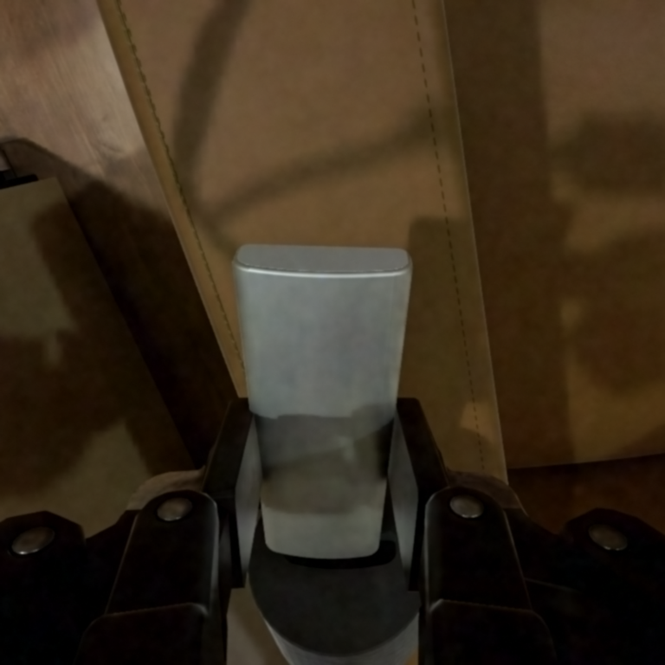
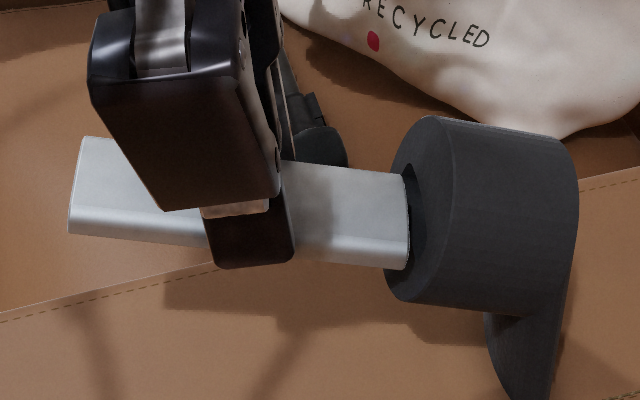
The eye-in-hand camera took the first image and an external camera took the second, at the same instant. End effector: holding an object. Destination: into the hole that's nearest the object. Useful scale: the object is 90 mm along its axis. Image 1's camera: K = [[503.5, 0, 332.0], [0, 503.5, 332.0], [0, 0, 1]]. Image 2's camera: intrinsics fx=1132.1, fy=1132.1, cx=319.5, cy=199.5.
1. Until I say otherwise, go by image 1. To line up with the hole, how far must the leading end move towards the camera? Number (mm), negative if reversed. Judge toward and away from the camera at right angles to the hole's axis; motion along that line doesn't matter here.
1.2

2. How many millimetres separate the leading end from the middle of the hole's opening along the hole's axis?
3.7 mm

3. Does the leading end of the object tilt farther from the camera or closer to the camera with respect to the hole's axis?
Closer

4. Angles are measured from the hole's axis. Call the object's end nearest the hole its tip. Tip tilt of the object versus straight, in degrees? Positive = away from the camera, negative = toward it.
-6.1°

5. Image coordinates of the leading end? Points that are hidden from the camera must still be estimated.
(322, 543)

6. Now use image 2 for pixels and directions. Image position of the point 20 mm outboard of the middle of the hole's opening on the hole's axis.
(347, 197)

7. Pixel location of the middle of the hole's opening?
(414, 207)

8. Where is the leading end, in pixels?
(404, 218)

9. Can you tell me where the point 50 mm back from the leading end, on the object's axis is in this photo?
(225, 197)

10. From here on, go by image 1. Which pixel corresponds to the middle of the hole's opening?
(339, 549)

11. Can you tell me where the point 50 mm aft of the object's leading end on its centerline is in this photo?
(322, 419)

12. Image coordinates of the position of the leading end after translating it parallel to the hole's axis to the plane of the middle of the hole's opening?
(323, 548)

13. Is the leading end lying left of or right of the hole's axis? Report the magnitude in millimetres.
Left, 4.4 mm

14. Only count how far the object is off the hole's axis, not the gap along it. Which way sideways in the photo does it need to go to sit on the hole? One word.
right

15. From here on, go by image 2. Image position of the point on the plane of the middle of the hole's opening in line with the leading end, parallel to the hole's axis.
(416, 220)

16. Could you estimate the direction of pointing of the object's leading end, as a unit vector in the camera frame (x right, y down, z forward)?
[0.98, 0.12, 0.14]
